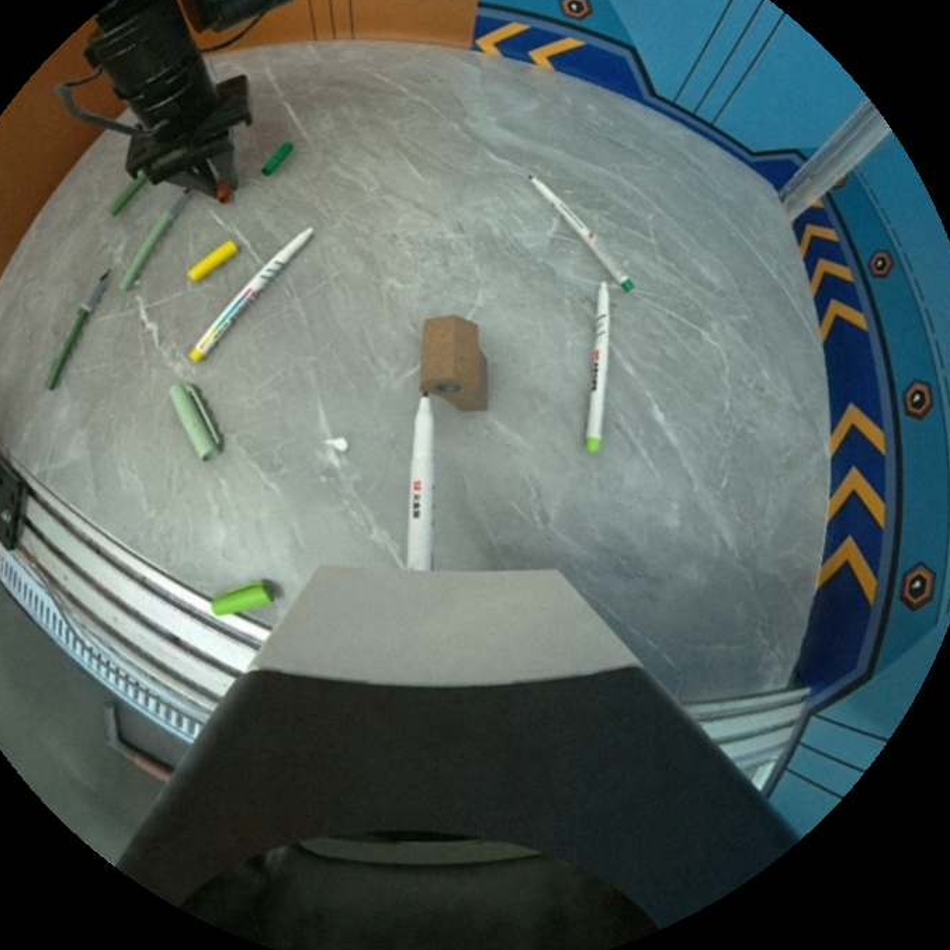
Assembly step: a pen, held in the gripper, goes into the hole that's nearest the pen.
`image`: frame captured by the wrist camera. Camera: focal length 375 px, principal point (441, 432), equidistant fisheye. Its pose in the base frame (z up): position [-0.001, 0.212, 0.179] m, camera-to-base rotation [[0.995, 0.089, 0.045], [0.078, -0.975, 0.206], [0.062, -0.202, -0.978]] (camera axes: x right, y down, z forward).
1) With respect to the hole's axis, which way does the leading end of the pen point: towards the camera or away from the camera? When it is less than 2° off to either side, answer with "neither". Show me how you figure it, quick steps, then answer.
If it were straight, the pen would be seen about 72° from end-on
It's seen about 61° from end-on
Its rear end leans 72 - 61 = 11° towards the camera, so its leading end points away from the camera
=> Away
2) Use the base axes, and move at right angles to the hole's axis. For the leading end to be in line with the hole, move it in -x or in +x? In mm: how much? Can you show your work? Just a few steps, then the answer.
Move right ≈ 10.5 mm, along [1.00, 0.05, 0.04]
Move away from the camera ≈ 13.1 mm, along [0.04, 0.00, -1.00]
x: 10.5 × 1.0 + 13.1 × 0.04 = 11.0 mm
=> +x, 11.0 mm
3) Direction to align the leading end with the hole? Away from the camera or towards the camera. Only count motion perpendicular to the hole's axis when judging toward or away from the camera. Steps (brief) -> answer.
Leading end at (425, 391), hole at (448, 388)
Gap along the axis ≈ 6.3 mm
Pushed straight in, it lands at (426, 378)
Its miss has a component of 9.1 px towards the camera
Scale that way ≈ 0.69 px/mm
Offset = 9.1 / 0.69 = 13.2 mm
=> Away
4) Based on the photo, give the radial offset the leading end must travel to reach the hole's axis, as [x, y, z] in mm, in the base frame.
[11.1, 0.6, -12.7]
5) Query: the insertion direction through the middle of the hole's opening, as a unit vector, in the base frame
[-0.05, 1.00, 0.00]
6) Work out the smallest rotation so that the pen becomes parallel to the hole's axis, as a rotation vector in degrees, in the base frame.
[11, 1, 0]
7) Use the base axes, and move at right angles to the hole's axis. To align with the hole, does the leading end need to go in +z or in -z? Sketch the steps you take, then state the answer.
Move right ≈ 10.5 mm, along [1.00, 0.05, 0.04]
Move away from the camera ≈ 13.1 mm, along [0.04, 0.00, -1.00]
z: 10.5 × 0.04 + 13.1 × -1.0 = -12.7 mm
=> -z
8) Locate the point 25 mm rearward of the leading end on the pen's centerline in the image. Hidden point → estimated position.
(423, 443)
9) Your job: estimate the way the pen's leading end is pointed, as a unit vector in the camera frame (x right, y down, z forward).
[0.02, -0.92, 0.38]
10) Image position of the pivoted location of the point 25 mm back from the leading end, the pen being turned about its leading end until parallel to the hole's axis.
(423, 446)
